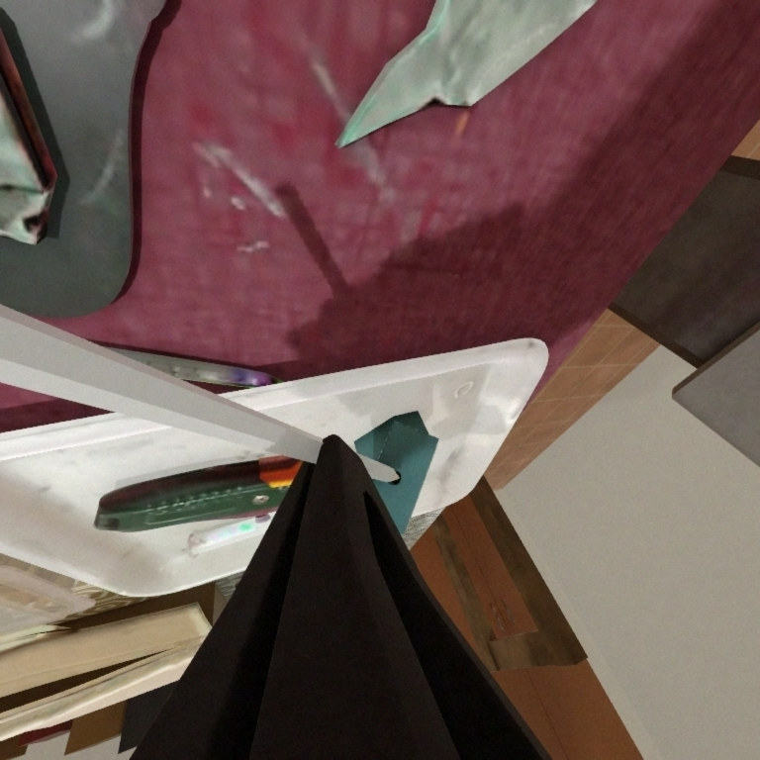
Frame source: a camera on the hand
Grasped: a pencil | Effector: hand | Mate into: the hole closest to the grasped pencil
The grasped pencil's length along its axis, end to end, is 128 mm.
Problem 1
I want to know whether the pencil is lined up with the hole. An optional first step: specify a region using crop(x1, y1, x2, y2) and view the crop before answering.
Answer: crop(330, 430, 430, 530)
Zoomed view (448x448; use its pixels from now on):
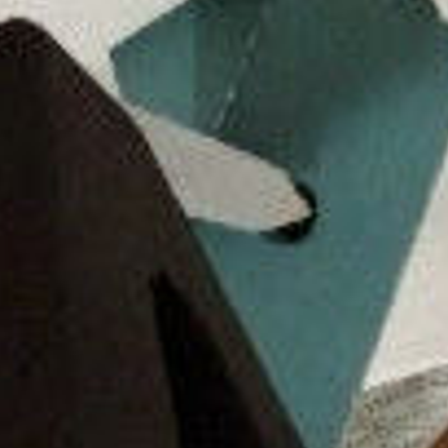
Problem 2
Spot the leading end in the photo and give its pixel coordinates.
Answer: [303, 211]
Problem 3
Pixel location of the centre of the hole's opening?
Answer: [284, 210]
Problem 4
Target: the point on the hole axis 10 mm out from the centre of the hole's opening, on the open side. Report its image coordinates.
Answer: [273, 207]
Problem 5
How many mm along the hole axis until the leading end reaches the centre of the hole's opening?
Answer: Hard to tell from nearly end-on: about 0 to 9 mm. A look from the side would settle it.
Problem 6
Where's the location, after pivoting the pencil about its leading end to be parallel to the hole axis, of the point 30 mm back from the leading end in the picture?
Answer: [269, 200]
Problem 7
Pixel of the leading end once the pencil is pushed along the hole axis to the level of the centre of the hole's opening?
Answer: [306, 212]
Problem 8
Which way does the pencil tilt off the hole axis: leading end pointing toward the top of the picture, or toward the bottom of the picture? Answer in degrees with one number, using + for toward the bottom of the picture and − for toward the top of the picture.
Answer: 3.6
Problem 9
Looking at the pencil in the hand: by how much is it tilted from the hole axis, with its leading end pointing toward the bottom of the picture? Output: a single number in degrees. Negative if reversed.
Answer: 3.6
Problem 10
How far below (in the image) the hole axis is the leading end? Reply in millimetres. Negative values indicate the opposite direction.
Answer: 0.2
